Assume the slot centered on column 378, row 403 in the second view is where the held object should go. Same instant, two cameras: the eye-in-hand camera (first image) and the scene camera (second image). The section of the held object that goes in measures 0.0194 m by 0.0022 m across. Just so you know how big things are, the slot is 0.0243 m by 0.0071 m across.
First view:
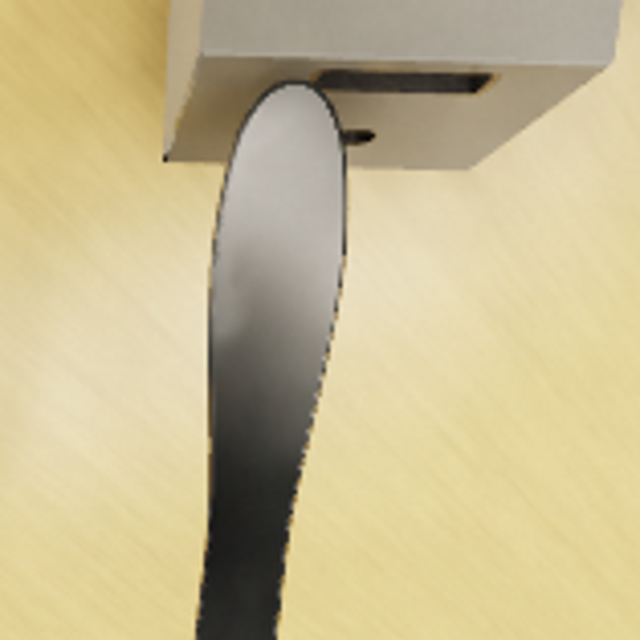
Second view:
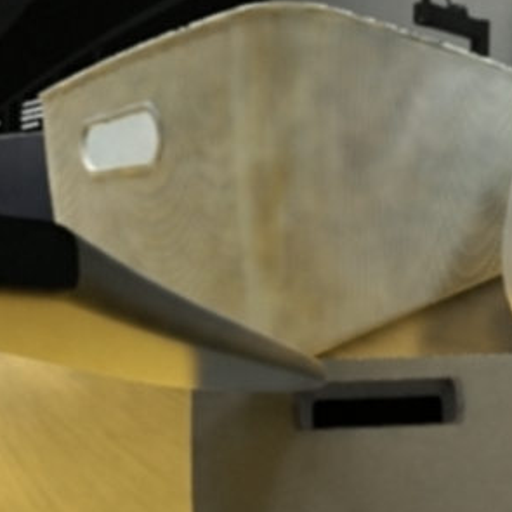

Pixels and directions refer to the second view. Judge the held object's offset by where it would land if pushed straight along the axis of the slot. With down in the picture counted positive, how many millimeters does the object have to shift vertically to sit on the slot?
2 mm
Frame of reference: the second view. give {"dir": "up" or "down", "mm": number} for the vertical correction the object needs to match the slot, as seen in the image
{"dir": "down", "mm": 2}
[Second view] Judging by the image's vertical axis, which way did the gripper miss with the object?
Up
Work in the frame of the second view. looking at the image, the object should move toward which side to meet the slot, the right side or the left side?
the right side
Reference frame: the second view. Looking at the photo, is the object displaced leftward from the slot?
Yes
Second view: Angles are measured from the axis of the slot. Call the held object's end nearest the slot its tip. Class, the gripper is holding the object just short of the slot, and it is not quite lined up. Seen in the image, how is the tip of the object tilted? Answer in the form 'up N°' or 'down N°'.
up 7.1°
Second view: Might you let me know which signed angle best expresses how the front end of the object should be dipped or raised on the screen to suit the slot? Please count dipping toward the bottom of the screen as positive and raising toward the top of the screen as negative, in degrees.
+7.1°
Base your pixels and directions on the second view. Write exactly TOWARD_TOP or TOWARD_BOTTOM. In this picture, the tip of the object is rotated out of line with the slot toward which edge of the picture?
TOWARD_TOP
